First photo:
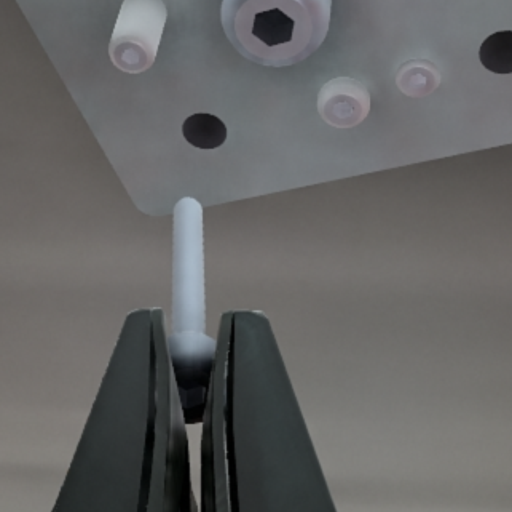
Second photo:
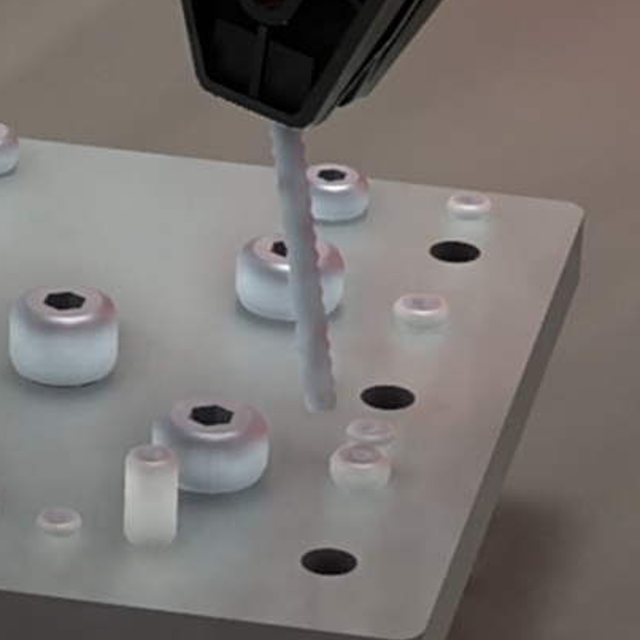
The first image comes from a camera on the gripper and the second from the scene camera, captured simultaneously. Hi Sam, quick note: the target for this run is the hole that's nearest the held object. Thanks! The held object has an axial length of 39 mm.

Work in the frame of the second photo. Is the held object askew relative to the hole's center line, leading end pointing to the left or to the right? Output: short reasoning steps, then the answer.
Leading end at (321, 409)
20 mm back along its center line: (297, 219)
If it were straight, that would be at (329, 234)
The difference has a component of 33.0 px to the left
At about 9.74 px/mm, that's 33.0 / 9.74 = 3.4 mm
Its tail end leans asin(3.4 / 20) = 10° that way, so its leading end points to the right
So: right

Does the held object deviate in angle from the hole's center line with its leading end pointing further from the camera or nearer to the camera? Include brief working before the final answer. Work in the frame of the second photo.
If it were straight, the held object would be seen about 63° from end-on
It's seen about 80° from end-on
Its tail end leans 80 - 63 = 17° further from the camera, so its leading end points nearer to the camera
So: nearer

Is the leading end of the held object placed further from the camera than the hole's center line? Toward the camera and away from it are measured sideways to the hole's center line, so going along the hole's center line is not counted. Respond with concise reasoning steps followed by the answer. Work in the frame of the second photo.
The second photo: leading end at (321, 409), hole at (329, 562)
The first photo: leading end at (187, 208), hole at (204, 131)
Let g be the gap along the axis, d the offset away from the second photo's camera, and s the offset to the right in the second photo
s ≈ -1.5 mm
In the second photo it looks 15.8 mm out along the axis: 0.88 g + 0.48 d = 15.8
In the first photo it looks 9.3 mm out along the axis: 0.63 g - 0.52 d + 0.57 s = 9.3
Solving: g = 17.2 mm, d = 1.3 mm
So: yes
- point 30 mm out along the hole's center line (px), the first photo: (168, 296)
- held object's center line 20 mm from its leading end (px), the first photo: (188, 289)
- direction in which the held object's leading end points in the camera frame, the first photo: [-0.04, -0.50, 0.86]
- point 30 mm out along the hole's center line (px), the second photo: (341, 304)
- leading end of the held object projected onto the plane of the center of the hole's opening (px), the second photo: (315, 555)
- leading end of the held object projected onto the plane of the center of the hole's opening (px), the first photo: (207, 119)
